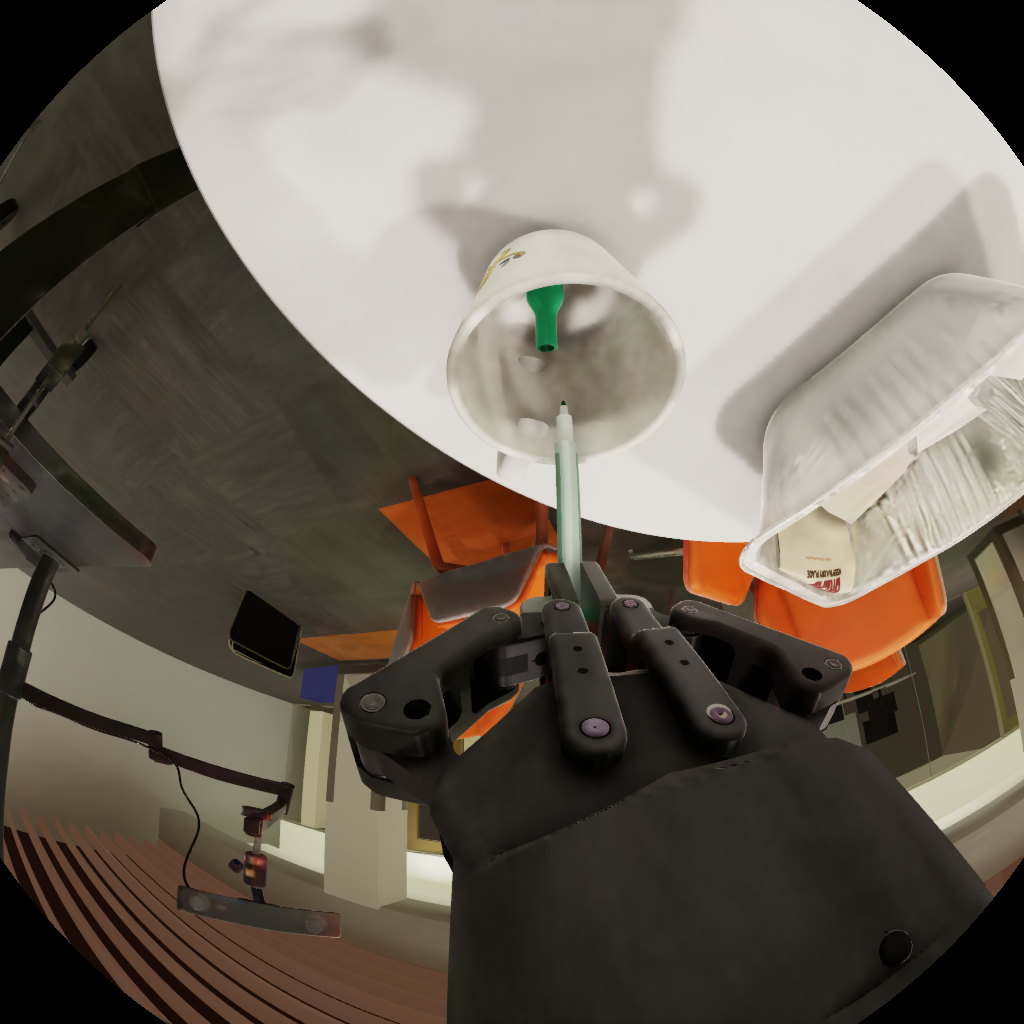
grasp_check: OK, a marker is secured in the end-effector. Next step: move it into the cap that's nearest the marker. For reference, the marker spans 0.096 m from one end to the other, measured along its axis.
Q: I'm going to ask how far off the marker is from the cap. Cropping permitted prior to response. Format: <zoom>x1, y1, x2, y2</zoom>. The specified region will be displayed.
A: <zoom>450, 280, 640, 470</zoom>
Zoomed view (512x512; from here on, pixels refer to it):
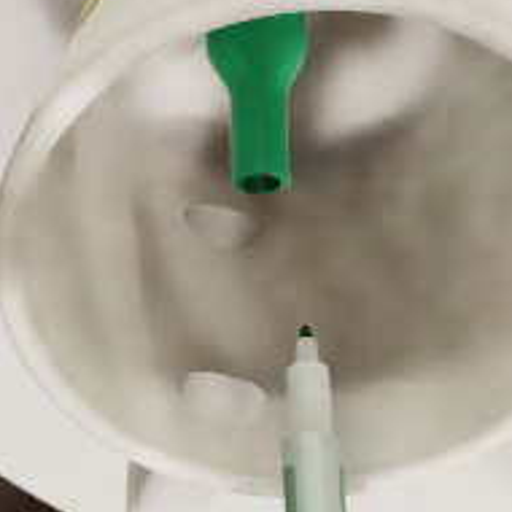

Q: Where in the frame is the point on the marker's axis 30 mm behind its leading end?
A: (313, 492)

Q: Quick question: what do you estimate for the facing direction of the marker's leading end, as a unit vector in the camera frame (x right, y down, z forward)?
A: [-0.01, -0.98, 0.21]

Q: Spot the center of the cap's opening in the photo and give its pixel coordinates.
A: (261, 183)

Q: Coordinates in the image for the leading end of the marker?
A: (305, 325)

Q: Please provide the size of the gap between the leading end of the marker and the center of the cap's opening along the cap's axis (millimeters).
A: 27.0 mm

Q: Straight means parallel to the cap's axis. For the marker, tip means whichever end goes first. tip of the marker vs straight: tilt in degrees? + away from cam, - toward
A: +9°

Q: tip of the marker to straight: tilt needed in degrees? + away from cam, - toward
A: -9°

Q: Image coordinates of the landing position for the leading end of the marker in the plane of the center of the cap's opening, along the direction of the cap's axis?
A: (299, 181)

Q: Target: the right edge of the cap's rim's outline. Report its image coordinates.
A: (281, 183)

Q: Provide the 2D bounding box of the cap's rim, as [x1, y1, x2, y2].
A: [240, 175, 281, 192]

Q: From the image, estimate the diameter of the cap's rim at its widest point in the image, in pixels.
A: 41 px

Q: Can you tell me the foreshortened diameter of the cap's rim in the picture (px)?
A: 17 px

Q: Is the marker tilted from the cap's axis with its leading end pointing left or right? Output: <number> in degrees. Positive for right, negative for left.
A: -1
